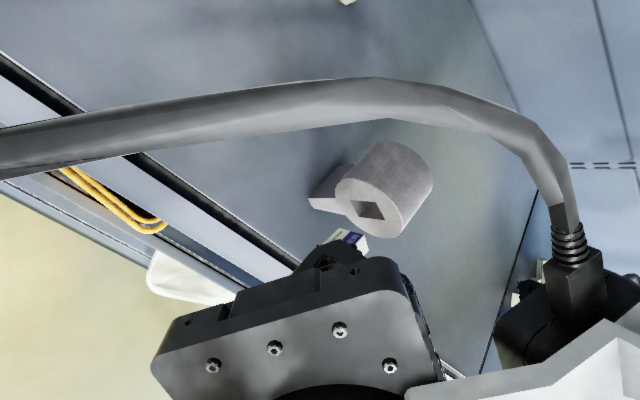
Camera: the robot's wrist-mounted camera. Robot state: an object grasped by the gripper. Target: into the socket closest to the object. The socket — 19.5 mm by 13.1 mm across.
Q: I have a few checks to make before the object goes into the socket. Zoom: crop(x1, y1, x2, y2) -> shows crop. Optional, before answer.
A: crop(320, 150, 430, 260)
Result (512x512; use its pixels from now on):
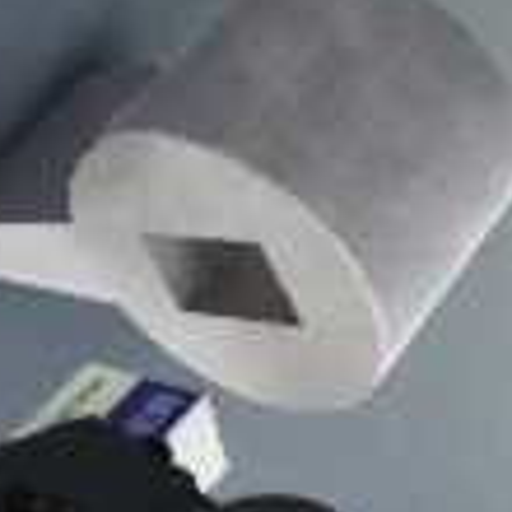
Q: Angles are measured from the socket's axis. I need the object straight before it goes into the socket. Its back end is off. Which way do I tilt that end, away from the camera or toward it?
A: Away from the camera.
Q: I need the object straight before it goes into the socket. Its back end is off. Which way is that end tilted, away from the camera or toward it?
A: Toward the camera.
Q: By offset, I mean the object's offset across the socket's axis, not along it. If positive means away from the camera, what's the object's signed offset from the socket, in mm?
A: -1.6 mm
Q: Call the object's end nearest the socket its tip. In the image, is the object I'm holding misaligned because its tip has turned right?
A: Yes
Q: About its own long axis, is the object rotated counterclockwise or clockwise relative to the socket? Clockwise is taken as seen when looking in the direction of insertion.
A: clockwise
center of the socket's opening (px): (218, 279)
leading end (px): (158, 413)
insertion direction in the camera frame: [0.60, -0.65, 0.47]
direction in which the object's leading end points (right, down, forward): [0.63, -0.54, 0.55]
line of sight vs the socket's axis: 58.3°
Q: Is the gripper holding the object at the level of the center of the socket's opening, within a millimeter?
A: no
